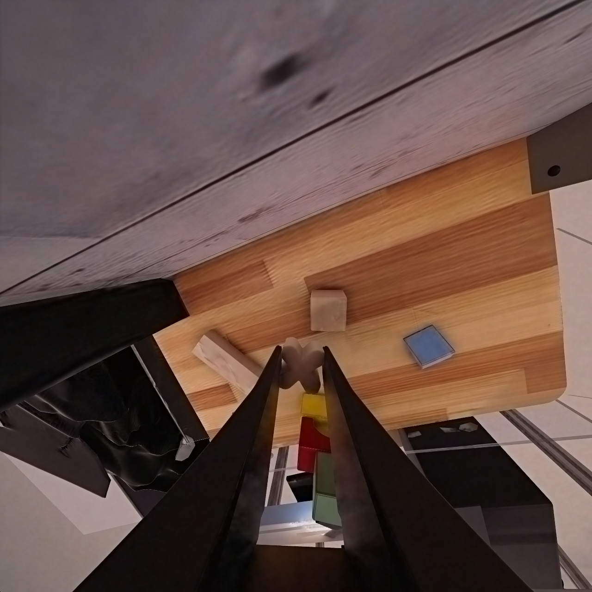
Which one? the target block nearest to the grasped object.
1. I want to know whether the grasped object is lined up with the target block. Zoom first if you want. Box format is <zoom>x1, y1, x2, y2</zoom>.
<zoom>220, 260, 380, 420</zoom>
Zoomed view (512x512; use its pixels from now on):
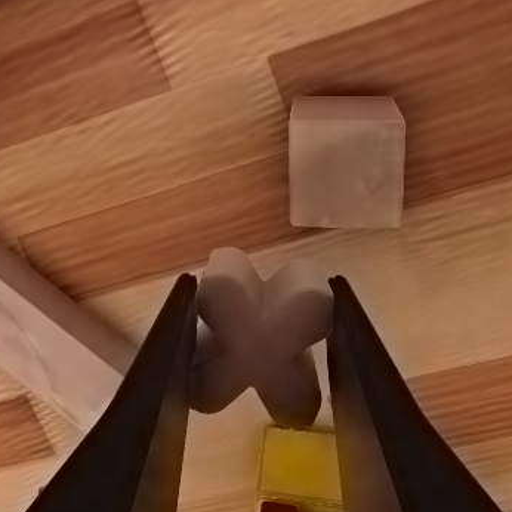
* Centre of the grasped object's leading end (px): [259, 309]
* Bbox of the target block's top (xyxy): [288, 120, 406, 231]
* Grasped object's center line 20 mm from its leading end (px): [258, 343]
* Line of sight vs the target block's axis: 20°
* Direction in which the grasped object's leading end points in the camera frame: [0.04, 0.01, 1.00]
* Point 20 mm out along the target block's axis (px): [349, 206]
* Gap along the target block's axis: 35.1 mm
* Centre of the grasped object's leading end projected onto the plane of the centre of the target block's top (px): [271, 237]
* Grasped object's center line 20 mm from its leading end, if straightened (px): [248, 369]
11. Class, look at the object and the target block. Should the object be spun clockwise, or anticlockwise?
anticlockwise
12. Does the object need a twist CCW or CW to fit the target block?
It needs a 9° twist CCW.
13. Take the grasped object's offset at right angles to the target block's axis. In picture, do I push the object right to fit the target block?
Yes
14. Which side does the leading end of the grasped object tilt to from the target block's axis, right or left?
Left
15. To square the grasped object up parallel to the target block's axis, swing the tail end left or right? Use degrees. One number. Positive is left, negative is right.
5
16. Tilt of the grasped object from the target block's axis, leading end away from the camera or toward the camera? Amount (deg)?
Away, 15°
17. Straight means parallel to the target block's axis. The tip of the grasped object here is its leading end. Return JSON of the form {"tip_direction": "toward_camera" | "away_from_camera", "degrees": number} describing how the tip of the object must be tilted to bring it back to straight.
{"tip_direction": "toward_camera", "degrees": 15}
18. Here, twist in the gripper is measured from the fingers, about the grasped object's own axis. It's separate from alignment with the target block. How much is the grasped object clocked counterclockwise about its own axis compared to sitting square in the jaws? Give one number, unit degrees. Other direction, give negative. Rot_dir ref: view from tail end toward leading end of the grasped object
-8
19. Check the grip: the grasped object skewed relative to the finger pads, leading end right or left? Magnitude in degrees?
Right, 1°
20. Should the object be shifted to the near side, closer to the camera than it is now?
Yes
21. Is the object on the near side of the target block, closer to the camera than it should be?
No
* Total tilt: 16°
